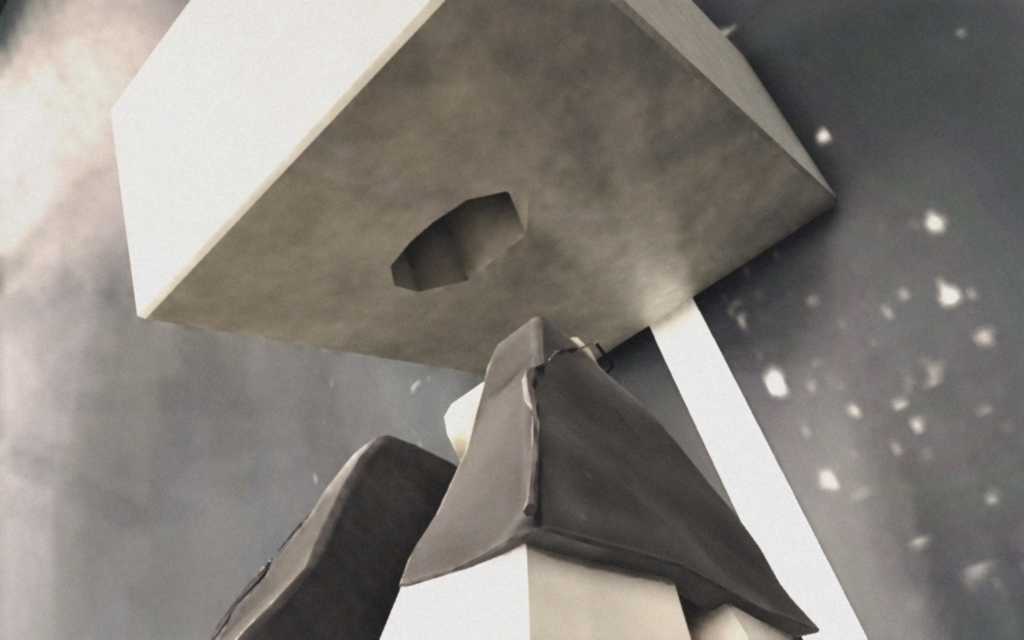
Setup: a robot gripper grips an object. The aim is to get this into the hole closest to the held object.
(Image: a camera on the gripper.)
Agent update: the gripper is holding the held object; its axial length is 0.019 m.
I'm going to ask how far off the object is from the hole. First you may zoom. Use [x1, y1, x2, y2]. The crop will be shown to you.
[350, 100, 740, 490]
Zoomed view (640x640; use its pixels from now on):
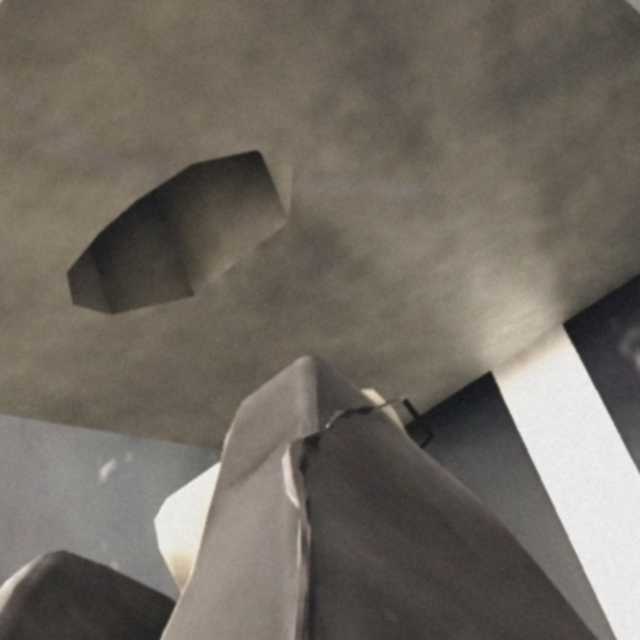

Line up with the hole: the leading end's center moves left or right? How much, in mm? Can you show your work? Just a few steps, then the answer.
Leading end at [257, 447], hole at [182, 239]
Gap along the axis ≈ 16.0 mm
Pushed straight in, it lands at [181, 240]
Its miss has a component of 1.2 px left
Scale that way ≈ 14.87 px/mm
Offset = 1.2 / 14.87 = 0.1 mm
Answer: 0.1 mm right

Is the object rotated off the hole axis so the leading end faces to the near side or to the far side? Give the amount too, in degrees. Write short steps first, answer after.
If it were straight, the object would be seen about 68° from end-on
It's seen about 77° from end-on
Its back end leans 77 - 68 = 9° to the far side, so its leading end points to the near side
Answer: 9 degrees to the near side

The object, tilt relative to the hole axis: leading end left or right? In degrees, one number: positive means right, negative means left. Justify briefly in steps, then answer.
Leading end at [257, 447]
10 mm back along its center line: [330, 593]
If it were straight, that would be at [311, 596]
The difference has a component of 18.4 px right
At about 16.98 px/mm, that's 18.4 / 16.98 = 1.1 mm
Its back end leans asin(1.1 / 10) = 6° that way, so its leading end points left
Answer: -6

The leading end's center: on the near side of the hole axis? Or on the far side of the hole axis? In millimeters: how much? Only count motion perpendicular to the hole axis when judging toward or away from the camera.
0.1 mm to the far side

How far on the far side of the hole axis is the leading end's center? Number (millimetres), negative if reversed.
+0.1

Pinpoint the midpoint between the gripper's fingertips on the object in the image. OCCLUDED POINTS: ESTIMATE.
[266, 533]

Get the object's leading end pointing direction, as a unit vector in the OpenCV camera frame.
[-0.44, -0.85, 0.28]
